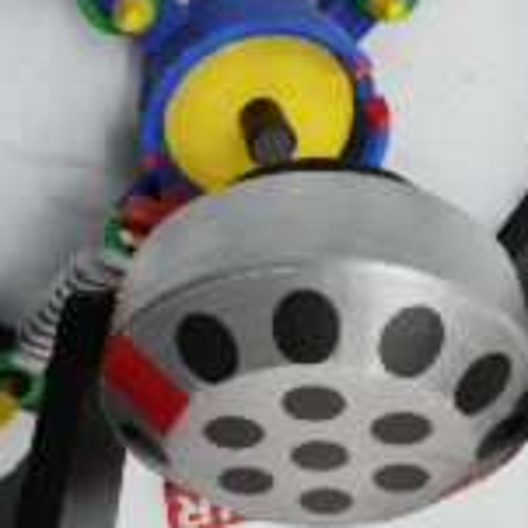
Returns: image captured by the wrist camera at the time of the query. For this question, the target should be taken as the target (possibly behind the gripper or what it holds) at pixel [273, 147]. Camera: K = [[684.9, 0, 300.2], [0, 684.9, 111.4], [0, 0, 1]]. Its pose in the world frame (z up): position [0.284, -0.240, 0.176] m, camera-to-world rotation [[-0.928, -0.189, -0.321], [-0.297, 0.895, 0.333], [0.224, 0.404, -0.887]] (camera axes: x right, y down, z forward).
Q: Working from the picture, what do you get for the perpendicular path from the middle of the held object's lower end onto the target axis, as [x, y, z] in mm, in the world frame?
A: [-0.1, 0.1, 0.0]
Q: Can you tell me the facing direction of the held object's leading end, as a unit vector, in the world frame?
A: [-0.17, -0.26, -0.95]
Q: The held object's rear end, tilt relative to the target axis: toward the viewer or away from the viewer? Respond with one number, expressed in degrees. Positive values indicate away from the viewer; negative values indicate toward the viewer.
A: 6
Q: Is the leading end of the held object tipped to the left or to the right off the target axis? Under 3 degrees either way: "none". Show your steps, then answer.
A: Leading end at (319, 258)
30 mm back along its center line: (320, 420)
If it were straight, that would be at (374, 388)
The difference has a component of 63.1 px to the left
At about 7.24 px/mm, that's 63.1 / 7.24 = 8.7 mm
Its rear end leans asin(8.7 / 30) = 17° that way, so its leading end points to the right
Answer: right
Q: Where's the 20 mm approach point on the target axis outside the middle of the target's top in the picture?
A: (291, 190)
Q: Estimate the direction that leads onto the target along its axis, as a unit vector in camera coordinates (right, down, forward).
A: [-0.22, -0.40, 0.89]
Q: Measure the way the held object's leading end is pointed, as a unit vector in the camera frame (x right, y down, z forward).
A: [0.02, -0.58, 0.81]
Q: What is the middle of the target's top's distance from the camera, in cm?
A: 16.0 cm
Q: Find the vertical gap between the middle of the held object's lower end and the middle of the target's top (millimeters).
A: 43.8
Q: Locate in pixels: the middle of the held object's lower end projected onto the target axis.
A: (320, 259)
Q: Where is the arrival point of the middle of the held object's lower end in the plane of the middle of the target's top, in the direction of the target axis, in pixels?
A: (272, 146)
